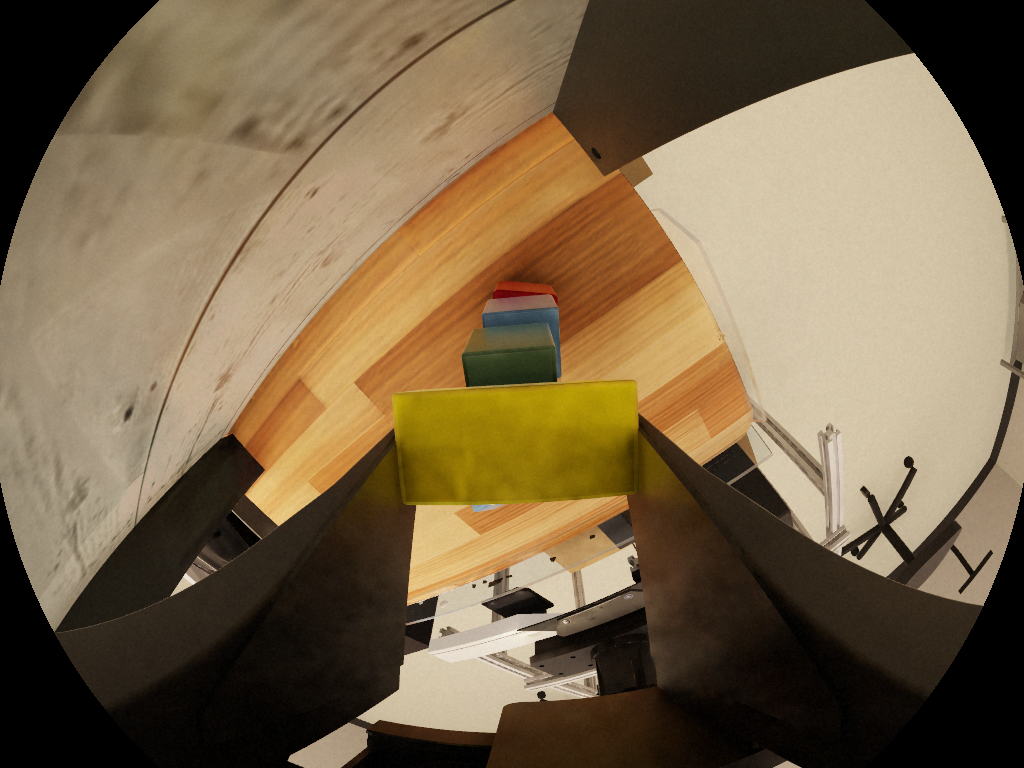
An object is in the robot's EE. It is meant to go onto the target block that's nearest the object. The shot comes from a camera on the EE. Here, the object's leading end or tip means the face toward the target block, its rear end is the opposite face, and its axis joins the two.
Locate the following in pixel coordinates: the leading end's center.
(518, 430)
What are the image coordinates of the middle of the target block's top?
(512, 393)
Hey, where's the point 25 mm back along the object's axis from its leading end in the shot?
(516, 444)
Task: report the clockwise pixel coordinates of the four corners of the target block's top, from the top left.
(460, 354), (555, 346), (559, 428), (474, 434)
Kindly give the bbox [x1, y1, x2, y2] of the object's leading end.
[421, 378, 613, 476]
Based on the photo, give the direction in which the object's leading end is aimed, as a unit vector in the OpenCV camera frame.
[0.03, -0.02, 1.00]
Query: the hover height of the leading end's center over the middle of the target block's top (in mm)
6.9 mm
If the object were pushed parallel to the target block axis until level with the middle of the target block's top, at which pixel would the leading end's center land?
(518, 419)
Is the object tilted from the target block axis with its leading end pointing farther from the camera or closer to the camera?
farther
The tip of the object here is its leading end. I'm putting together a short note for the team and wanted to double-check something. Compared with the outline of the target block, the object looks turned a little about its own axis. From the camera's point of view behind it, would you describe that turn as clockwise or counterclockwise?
Clockwise
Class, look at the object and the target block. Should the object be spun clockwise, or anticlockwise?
anticlockwise
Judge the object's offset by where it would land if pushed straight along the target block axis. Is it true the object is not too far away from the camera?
No
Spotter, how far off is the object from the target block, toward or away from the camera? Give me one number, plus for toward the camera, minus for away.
-9.4 mm
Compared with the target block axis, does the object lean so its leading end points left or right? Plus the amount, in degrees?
right, 1°
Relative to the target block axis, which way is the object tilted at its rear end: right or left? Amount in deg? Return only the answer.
left, 1°
